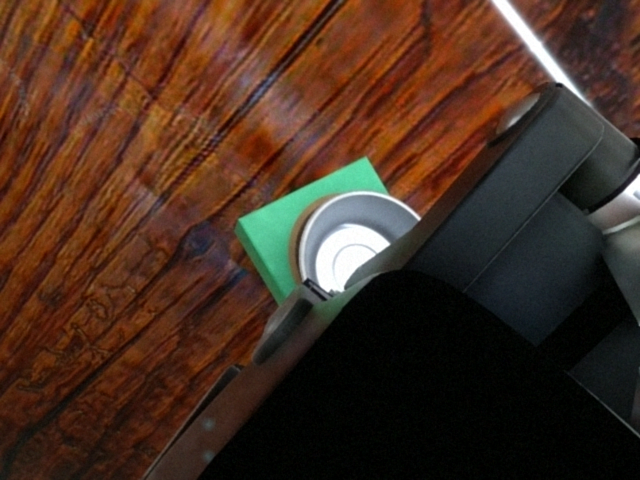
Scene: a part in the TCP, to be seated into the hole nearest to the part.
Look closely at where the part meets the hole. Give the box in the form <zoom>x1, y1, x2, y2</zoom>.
<zoom>190, 110, 500, 420</zoom>
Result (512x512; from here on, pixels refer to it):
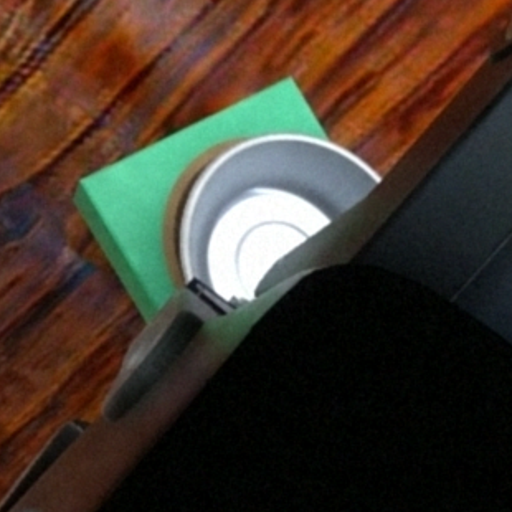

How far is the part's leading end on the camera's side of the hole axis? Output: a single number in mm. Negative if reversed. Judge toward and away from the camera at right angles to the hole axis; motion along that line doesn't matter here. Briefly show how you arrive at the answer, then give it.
Leading end at (279, 266), hole at (266, 238)
Gap along the axis ≈ 9.1 mm
Pushed straight in, it lands at (267, 269)
Its miss has a component of 8.9 px closer to the camera
Scale that way ≈ 2.55 px/mm
Offset = 8.9 / 2.55 = 3.5 mm
Answer: 3.5

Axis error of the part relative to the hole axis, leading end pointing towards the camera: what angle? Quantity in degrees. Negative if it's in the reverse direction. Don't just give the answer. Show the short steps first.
If it were straight, the part would be seen about 29° from end-on
It's seen about 28° from end-on
Its tail end leans 29 - 28 = 1° closer to the camera, so its leading end points farther from the camera
Answer: -1

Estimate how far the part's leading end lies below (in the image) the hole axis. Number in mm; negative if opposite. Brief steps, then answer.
Leading end at (279, 266), hole at (266, 238)
Gap along the axis ≈ 9.1 mm
Pushed straight in, it lands at (267, 269)
Its miss has a component of 29.5 px down in the image
Scale that way ≈ 2.89 px/mm
Offset = 29.5 / 2.89 = 10.2 mm
Answer: 10.2
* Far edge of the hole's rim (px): (343, 216)
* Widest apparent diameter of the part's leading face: 169 px
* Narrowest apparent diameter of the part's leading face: 148 px
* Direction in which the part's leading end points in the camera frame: [-0.29, 0.32, 0.90]
